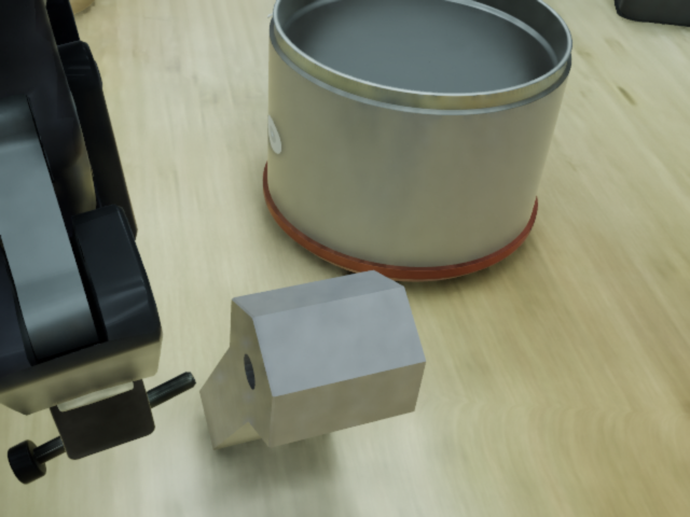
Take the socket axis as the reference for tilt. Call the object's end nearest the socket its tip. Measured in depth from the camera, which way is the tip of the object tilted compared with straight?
Toward the camera
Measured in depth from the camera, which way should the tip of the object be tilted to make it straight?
Away from the camera
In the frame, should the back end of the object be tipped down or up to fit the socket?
up
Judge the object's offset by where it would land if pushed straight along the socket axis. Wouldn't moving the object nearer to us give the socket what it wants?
No
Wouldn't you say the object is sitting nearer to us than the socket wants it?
Yes
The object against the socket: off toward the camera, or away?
toward the camera
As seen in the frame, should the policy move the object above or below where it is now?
Below
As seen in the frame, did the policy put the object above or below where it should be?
Above
